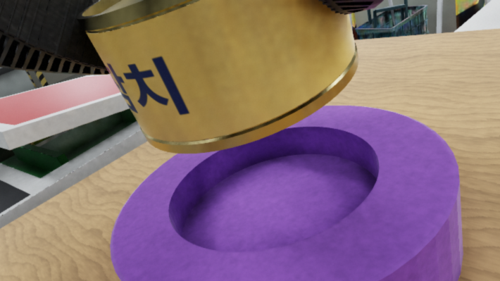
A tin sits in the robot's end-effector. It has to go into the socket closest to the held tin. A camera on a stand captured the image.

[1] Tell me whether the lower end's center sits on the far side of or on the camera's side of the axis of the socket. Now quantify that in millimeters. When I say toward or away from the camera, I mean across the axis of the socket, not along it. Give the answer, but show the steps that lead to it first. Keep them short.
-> Lower end at (244, 85), socket at (267, 176)
Gap along the axis ≈ 34.5 mm
Pushed straight in, it lands at (270, 170)
Its miss has a component of 4.6 px away from the camera
Scale that way ≈ 1.35 px/mm
Offset = 4.6 / 1.35 = 3.4 mm
=> 3.4 mm to the far side
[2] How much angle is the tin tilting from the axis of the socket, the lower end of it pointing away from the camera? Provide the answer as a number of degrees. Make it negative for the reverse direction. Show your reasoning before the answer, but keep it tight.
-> If it were straight, the tin would be seen about 74° from end-on
It's seen about 68° from end-on
Its back end leans 74 - 68 = 6° towards the camera, so its lower end points away from the camera
=> 6
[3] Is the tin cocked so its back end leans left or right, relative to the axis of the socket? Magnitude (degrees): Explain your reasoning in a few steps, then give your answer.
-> Lower end at (244, 85)
20 mm back along its center line: (223, 29)
If it were straight, that would be at (226, 26)
The difference has a component of 4.2 px left
At about 3.2 px/mm, that's 4.2 / 3.2 = 1.3 mm
Its back end leans asin(1.3 / 20) = 4° that way, so its lower end points right
=> 4 degrees left
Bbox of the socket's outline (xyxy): [169, 126, 378, 251]
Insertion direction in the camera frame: [0.29, 0.85, 0.43]
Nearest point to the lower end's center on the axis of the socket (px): (241, 89)
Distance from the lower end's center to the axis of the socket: 3.8 mm
